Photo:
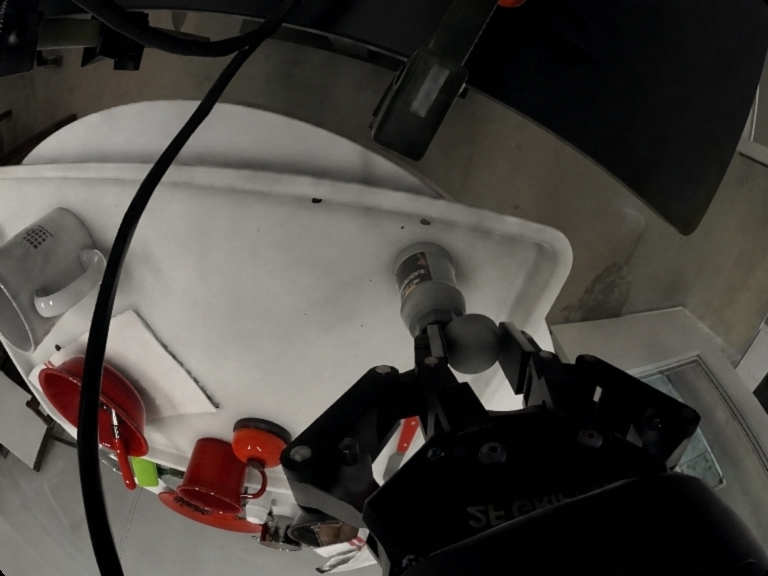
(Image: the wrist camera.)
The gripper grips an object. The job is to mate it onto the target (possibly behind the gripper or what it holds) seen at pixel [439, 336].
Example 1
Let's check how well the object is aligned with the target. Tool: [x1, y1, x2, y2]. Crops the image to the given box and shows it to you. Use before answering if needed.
[370, 240, 560, 430]
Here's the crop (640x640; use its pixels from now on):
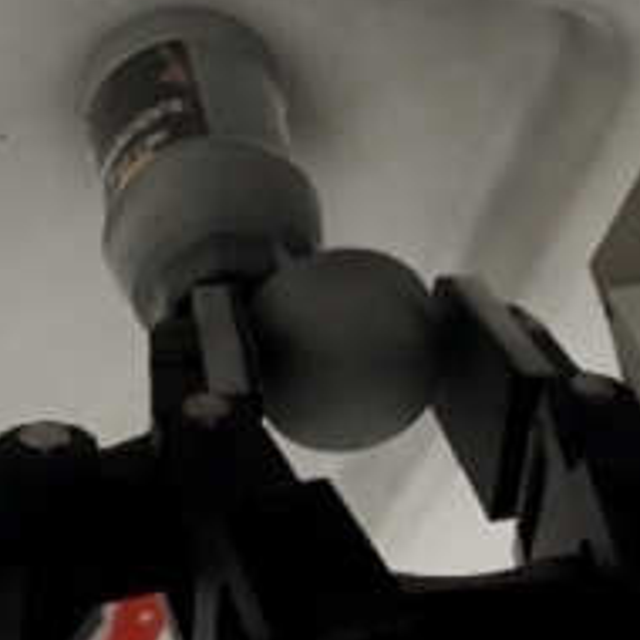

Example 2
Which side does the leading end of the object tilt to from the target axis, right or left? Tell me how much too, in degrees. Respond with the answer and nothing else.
right, 1°

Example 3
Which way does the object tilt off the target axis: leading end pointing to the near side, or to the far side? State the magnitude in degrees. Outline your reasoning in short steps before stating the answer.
Leading end at [338, 339]
10 mm back along its center line: [350, 375]
If it were straight, that would be at [354, 386]
The difference has a component of 10.3 px to the near side
At about 4.56 px/mm, that's 10.3 / 4.56 = 2.3 mm
Its tail end leans asin(2.3 / 10) = 13° that way, so its leading end points to the far side
Answer: far side, 13°

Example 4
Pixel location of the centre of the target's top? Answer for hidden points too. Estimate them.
[235, 324]

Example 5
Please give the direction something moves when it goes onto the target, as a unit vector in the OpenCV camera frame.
[-0.03, -0.56, 0.83]

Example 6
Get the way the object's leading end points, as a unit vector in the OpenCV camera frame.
[0.05, -0.38, 0.92]

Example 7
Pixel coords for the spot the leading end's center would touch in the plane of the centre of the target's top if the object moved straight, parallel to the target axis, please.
[325, 301]

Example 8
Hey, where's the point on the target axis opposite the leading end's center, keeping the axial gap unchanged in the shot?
[244, 363]

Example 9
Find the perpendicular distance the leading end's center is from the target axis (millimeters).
14.7 mm
